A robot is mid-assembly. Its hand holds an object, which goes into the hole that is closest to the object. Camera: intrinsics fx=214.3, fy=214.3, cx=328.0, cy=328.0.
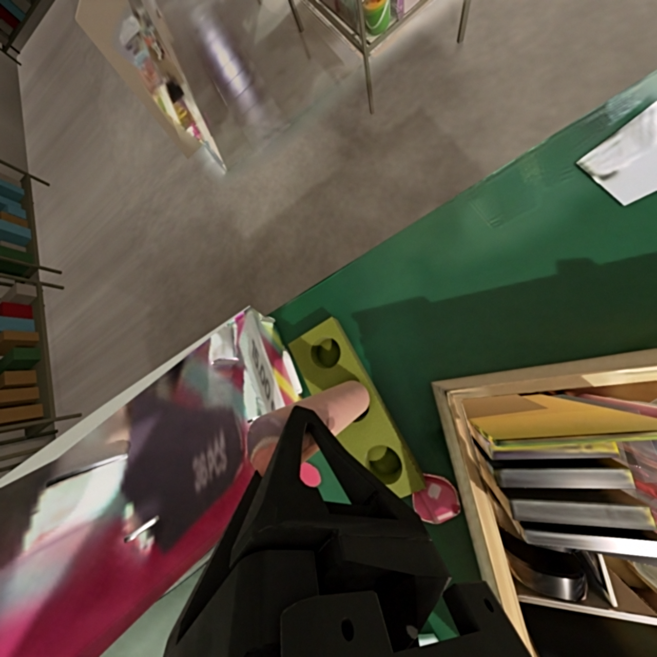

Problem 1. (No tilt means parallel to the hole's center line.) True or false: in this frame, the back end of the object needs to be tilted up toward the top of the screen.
True
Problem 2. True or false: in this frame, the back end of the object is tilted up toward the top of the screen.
False
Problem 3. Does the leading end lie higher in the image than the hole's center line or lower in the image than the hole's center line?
higher
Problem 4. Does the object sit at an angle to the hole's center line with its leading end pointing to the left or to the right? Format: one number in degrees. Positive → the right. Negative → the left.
10
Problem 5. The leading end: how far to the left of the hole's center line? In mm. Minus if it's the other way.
-3.9
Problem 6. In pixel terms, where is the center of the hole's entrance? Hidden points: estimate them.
(352, 404)
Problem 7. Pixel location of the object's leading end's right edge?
(369, 398)
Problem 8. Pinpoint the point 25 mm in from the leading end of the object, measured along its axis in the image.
(344, 402)
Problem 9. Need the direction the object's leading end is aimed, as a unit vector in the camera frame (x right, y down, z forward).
[0.48, 0.06, 0.88]
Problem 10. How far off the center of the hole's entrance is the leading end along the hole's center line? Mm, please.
Hard to tell at this size: about 0 to 24 mm. A closer look would help.
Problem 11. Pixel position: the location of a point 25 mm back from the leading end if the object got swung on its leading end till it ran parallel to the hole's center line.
(348, 401)
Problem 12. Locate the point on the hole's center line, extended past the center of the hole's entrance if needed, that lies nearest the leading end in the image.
(350, 405)
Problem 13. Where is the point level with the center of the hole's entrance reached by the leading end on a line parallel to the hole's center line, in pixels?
(355, 395)
